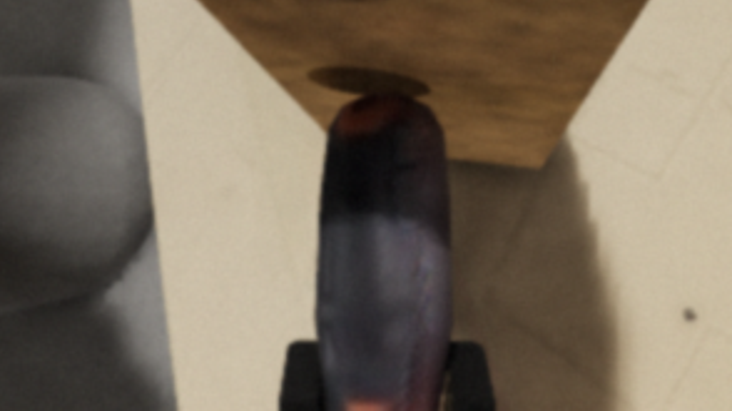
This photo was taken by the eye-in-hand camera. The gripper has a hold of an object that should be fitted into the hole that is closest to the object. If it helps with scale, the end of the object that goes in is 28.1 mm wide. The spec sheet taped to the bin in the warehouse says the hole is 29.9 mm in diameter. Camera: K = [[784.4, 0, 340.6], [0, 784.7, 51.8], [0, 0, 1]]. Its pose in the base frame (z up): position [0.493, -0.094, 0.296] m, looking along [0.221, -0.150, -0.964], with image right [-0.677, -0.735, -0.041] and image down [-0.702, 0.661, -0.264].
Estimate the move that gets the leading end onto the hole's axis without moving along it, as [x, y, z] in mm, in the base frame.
[3.4, 2.9, -13.8]
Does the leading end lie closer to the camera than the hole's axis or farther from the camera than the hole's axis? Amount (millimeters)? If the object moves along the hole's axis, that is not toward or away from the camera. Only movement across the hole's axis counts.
Unclear from this view: probably between 18.0 mm closer and 7.0 mm closer. I'd look again from closer, or from another side.
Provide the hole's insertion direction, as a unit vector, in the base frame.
[0.64, -0.77, 0.00]
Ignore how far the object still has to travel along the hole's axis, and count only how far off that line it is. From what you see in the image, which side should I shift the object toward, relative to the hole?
The left
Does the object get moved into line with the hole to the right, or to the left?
left
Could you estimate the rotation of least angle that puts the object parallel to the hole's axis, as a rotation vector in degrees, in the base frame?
[0, 0, -7]
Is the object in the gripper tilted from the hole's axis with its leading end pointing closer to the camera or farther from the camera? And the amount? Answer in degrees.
0°
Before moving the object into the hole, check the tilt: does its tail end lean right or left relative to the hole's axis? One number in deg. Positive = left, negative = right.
-7
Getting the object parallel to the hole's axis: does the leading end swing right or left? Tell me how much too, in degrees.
Right, 7°
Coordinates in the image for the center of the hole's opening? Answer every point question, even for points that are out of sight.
[368, 83]
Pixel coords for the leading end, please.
[384, 94]
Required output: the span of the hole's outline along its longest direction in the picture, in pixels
125 px
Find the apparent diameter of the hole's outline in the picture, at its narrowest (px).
28 px
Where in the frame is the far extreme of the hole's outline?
[367, 96]
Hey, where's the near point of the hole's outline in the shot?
[369, 68]
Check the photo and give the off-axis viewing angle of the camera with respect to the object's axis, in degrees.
78°
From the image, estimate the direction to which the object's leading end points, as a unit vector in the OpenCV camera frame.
[0.01, -0.97, 0.26]
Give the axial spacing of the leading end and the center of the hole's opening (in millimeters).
5.2 mm
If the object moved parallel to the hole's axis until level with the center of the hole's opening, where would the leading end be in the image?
[387, 71]
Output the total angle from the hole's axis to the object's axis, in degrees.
7°
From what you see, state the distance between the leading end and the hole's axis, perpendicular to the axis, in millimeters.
14.5 mm
